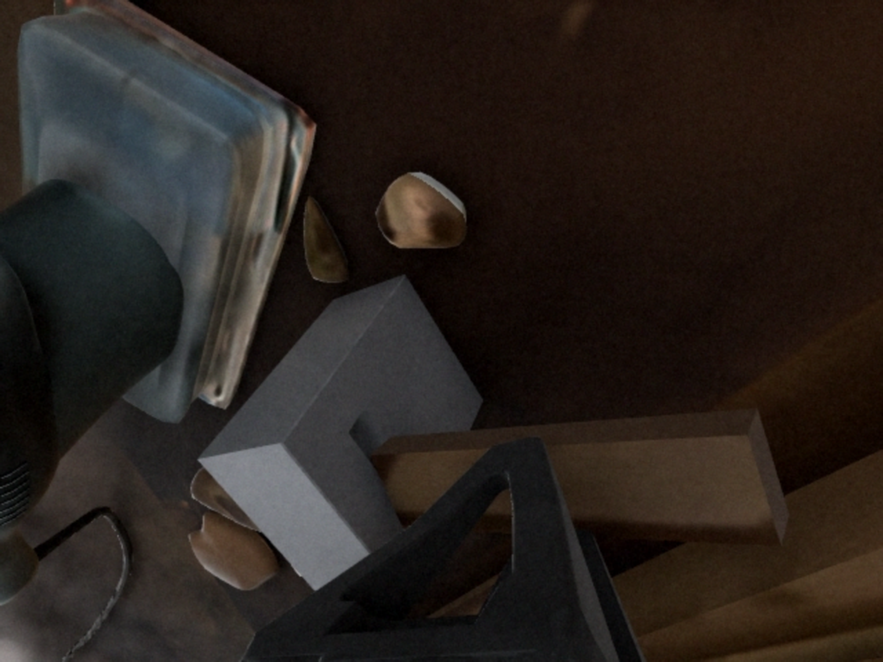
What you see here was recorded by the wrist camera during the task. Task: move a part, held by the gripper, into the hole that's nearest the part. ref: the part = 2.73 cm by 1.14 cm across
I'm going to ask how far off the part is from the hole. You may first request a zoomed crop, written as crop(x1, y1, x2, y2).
crop(300, 182, 780, 662)
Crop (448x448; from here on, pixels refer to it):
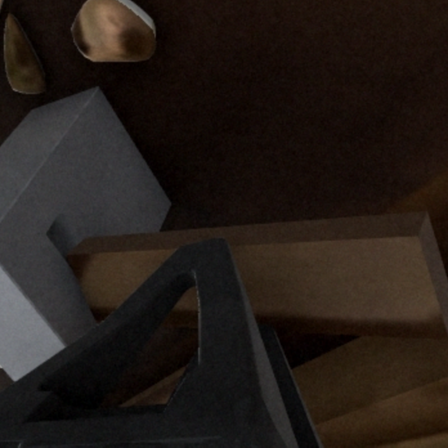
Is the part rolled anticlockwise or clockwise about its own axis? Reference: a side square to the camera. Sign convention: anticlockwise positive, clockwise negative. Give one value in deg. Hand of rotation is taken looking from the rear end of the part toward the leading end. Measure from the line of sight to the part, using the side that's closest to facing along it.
+33
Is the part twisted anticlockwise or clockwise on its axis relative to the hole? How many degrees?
14° clockwise
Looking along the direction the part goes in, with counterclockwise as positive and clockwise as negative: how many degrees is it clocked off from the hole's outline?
-14°
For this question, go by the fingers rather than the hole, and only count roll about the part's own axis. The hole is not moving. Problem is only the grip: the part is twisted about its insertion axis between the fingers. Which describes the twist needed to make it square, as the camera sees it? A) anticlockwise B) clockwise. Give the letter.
A
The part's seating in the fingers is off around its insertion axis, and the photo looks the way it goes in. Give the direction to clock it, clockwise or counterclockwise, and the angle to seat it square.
counterclockwise, 12°
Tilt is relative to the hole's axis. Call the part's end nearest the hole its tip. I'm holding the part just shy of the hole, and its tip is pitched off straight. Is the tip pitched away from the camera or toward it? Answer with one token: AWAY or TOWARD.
AWAY
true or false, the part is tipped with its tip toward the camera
false
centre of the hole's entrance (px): (74, 250)
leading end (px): (91, 280)
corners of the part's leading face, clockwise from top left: (65, 254), (85, 237), (114, 303), (96, 323)
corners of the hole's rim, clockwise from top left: (61, 209), (101, 265), (88, 290), (45, 234)
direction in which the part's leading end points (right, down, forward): [-0.76, 0.16, 0.63]
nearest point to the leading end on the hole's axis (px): (87, 248)
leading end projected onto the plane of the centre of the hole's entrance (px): (78, 281)
